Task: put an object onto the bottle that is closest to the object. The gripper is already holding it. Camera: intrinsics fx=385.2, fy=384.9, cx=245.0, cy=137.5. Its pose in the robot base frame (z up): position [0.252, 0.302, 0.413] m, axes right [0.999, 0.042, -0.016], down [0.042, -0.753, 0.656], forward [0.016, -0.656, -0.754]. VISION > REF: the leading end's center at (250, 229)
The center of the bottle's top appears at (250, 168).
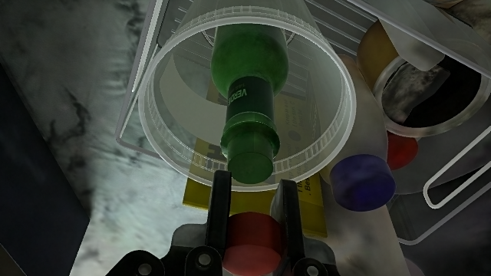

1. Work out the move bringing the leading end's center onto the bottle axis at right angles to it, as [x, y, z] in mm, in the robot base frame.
[-0.7, 7.4, 0.0]
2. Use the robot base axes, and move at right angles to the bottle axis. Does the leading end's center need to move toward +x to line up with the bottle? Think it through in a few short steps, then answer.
Move to the right ≈ -0.4 mm, along [1.00, 0.05, 0.00]
Move away from the viewer ≈ -7.4 mm, along [0.05, -1.00, 0.00]
x: -0.4 × 1.0 + -7.4 × 0.05 = -0.8 mm
So: no
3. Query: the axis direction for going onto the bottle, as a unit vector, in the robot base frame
[0.00, 0.00, -1.00]
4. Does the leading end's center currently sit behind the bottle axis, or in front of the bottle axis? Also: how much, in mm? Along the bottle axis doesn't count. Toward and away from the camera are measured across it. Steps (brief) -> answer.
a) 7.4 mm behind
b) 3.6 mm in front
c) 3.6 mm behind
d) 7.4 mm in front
Leading end at (250, 229), bottle at (250, 168)
Gap along the axis ≈ 26.4 mm
Pushed straight on, it lands at (251, 180)
Its miss has a component of 11.5 px away from the viewer
Scale that way ≈ 1.55 px/mm
Offset = 11.5 / 1.55 = 7.4 mm
So: a
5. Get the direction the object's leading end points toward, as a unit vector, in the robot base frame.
[0.00, 0.00, -1.00]
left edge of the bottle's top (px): (226, 168)
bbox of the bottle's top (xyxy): [227, 152, 273, 184]
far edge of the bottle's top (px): (250, 184)
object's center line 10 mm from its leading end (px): (250, 251)
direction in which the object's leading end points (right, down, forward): [0.01, -0.66, 0.75]
